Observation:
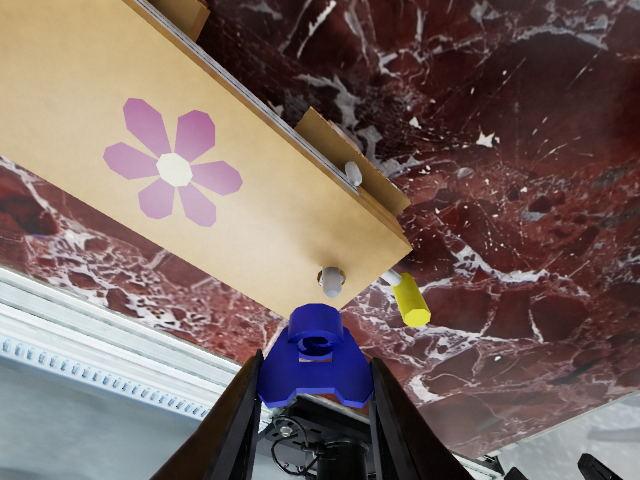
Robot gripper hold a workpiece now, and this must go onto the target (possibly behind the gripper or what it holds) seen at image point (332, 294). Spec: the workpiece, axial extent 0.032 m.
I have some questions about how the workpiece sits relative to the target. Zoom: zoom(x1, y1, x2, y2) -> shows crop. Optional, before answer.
zoom(230, 270, 360, 400)
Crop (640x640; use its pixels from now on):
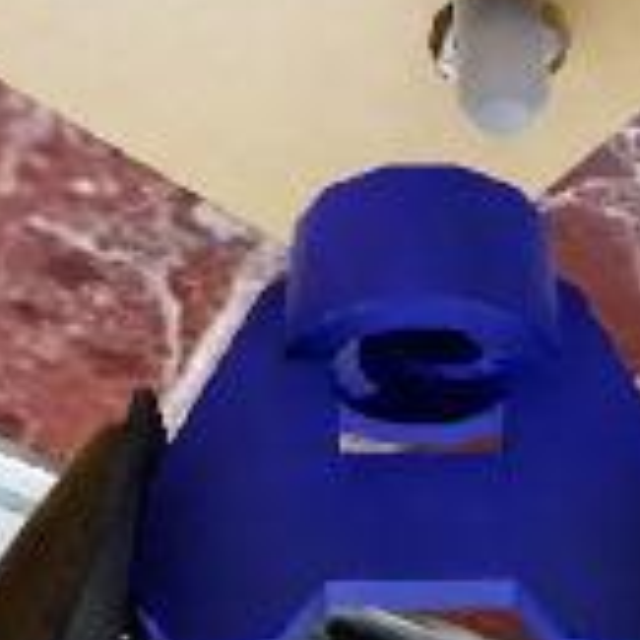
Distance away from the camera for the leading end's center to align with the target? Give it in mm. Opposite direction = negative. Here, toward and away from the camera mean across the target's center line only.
+0.7
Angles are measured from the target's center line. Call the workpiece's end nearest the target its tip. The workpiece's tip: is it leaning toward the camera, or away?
toward
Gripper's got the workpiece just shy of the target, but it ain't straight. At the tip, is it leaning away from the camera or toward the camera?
Toward
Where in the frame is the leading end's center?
[422, 239]
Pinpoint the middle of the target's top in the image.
[504, 118]
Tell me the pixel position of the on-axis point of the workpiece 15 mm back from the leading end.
[421, 413]
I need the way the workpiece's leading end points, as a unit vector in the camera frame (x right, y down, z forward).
[-0.01, -0.63, 0.78]
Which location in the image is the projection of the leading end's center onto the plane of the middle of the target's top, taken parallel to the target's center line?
[424, 114]
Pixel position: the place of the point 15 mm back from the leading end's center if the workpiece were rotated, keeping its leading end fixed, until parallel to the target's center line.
[420, 395]
